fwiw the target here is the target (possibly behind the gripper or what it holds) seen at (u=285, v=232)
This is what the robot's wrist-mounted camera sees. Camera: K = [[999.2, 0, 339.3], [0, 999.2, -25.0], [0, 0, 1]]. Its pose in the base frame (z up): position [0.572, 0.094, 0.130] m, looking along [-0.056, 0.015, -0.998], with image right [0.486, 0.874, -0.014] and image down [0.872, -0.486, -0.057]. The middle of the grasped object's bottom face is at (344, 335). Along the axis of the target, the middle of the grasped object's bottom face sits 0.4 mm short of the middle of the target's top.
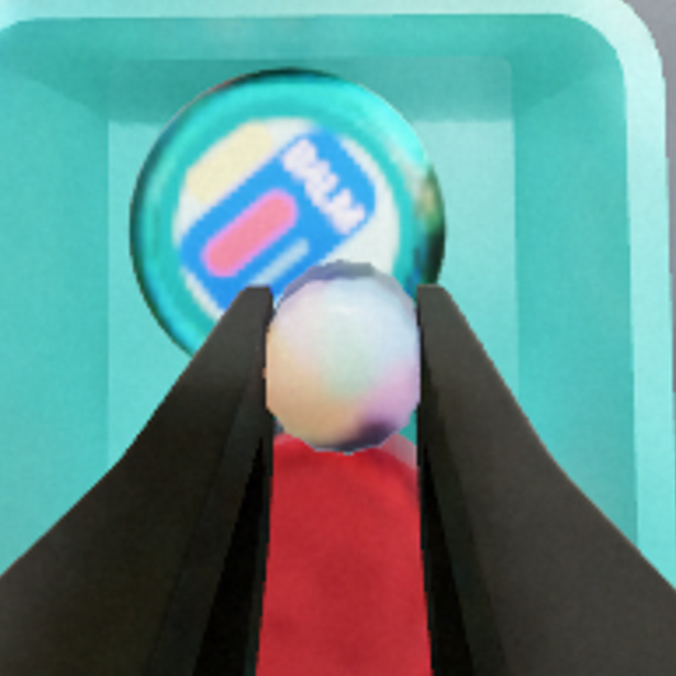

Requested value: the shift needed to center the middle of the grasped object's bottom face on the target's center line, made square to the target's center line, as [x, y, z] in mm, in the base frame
[-12.9, -0.4, 0.0]
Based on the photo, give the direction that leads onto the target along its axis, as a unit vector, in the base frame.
[0.00, 0.00, -1.00]
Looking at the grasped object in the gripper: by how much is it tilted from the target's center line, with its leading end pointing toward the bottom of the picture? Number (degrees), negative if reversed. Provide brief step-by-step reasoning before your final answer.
Leading end at (344, 335)
10 mm back along its center line: (342, 367)
If it were straight, that would be at (344, 365)
The difference has a component of 1.3 px toward the bottom of the picture
At about 10.17 px/mm, that's 1.3 / 10.17 = 0.1 mm
Its tail end leans asin(0.1 / 10) = 1° that way, so its leading end points toward the top of the picture
Answer: -1
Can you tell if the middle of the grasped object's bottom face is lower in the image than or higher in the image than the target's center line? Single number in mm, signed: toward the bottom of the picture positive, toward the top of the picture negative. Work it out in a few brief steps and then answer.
Leading end at (344, 335), target at (285, 232)
Gap along the axis ≈ 0.4 mm
Pushed straight on, it lands at (345, 334)
Its miss has a component of 101.6 px toward the bottom of the picture
Scale that way ≈ 9.15 px/mm
Offset = 101.6 / 9.15 = 11.1 mm
Answer: 11.1
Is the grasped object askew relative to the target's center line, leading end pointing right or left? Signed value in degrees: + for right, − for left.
1
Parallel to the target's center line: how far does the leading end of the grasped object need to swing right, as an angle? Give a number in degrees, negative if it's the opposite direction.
-1
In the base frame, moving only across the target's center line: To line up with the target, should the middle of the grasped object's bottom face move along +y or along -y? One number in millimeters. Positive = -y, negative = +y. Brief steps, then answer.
Move right ≈ -6.6 mm, along [0.49, 0.87, 0.00]
Move toward the bottom of the picture ≈ -11.1 mm, along [0.87, -0.49, 0.00]
y: -6.6 × 0.87 + -11.1 × -0.49 = -0.3 mm
Answer: 0.3
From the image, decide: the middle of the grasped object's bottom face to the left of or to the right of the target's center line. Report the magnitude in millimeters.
Right, 6.6 mm
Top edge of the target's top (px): (286, 74)
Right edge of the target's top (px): (443, 233)
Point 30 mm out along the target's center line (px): (260, 306)
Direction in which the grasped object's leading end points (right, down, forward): [0.03, 0.04, 1.00]
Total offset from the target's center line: 12.9 mm
